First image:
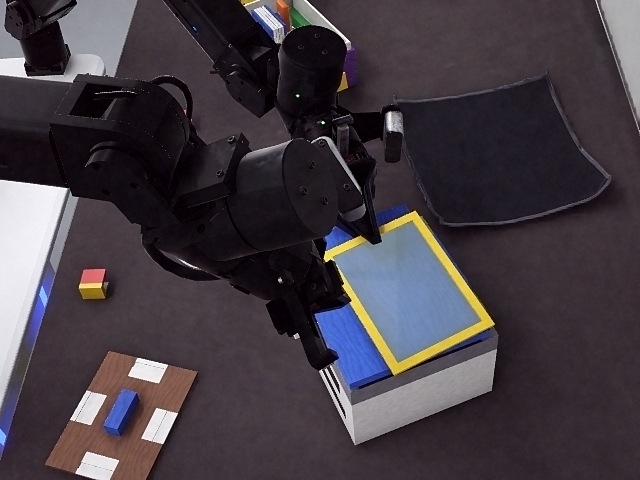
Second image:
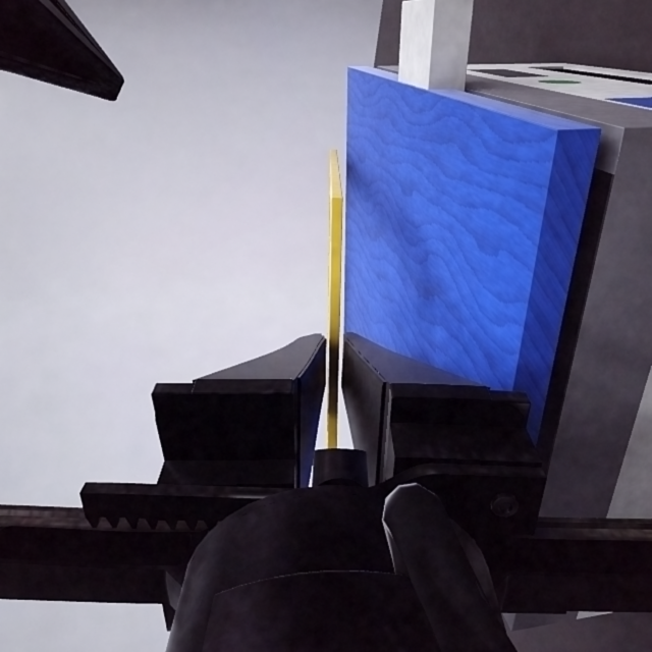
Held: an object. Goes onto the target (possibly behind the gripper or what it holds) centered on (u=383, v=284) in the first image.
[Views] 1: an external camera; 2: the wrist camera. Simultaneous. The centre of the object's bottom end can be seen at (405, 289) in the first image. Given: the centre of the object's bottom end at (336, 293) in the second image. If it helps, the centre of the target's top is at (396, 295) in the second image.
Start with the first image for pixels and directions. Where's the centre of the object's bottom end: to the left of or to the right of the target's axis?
right

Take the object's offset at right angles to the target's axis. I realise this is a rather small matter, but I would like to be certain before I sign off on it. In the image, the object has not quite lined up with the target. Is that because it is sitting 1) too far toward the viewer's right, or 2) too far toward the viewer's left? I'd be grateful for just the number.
1
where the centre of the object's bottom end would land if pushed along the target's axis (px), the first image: (405, 301)
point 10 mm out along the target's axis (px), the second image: (370, 297)
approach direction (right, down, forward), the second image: [0.98, -0.09, 0.17]
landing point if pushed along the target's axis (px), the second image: (376, 290)

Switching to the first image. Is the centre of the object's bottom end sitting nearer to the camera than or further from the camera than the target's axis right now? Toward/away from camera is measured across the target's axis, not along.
nearer

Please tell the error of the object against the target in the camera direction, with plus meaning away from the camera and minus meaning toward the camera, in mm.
-20.9 mm
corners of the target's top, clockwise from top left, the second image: (347, 65), (558, 128), (469, 639), (343, 350)

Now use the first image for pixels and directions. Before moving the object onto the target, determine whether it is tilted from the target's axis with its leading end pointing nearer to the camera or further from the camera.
further

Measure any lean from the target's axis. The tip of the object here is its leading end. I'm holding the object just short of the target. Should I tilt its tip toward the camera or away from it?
Toward the camera.

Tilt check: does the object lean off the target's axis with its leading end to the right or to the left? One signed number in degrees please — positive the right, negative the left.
-4

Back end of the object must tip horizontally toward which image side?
Left
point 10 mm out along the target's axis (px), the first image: (383, 278)
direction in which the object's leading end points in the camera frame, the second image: [1.00, 0.01, 0.00]
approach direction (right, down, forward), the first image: [0.08, 0.67, 0.74]

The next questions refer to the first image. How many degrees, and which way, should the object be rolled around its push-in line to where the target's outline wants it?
5° clockwise.

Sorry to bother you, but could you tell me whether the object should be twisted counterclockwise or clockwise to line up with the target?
Clockwise
